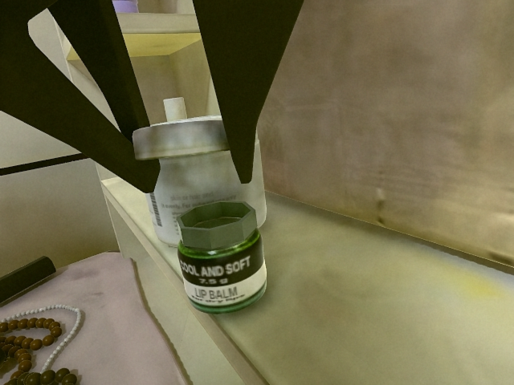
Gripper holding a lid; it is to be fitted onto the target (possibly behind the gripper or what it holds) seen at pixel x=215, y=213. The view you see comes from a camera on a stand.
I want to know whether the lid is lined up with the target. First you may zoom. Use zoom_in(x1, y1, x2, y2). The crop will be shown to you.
zoom_in(120, 50, 340, 270)
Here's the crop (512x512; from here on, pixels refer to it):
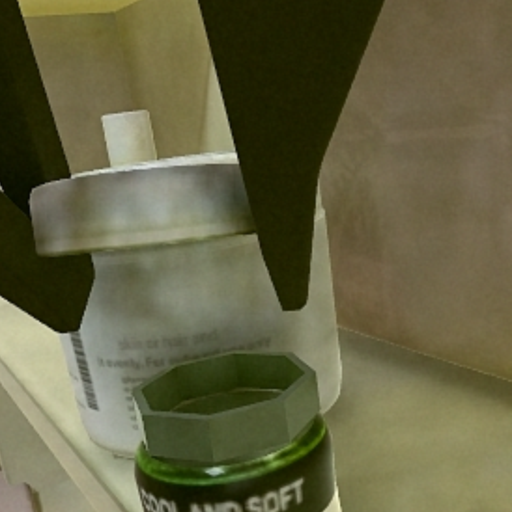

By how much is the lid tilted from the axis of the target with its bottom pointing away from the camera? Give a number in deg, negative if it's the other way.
-9.1

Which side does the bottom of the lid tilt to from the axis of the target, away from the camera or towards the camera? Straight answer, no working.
towards

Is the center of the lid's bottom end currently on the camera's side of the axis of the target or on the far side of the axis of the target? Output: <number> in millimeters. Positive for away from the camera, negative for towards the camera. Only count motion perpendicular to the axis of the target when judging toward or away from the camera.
+2

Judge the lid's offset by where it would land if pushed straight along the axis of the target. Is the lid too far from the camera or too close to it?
Too far from the camera, by 2 mm.

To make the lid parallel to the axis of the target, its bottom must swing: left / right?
right

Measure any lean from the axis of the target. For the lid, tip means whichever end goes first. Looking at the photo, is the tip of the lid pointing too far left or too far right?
It's pointing too far left.
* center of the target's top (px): [222, 381]
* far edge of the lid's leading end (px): [162, 243]
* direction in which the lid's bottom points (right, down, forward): [0.11, 0.98, 0.14]
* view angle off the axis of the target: 69.9°
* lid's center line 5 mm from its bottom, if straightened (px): [154, 208]
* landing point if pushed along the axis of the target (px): [186, 383]
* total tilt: 9.3°
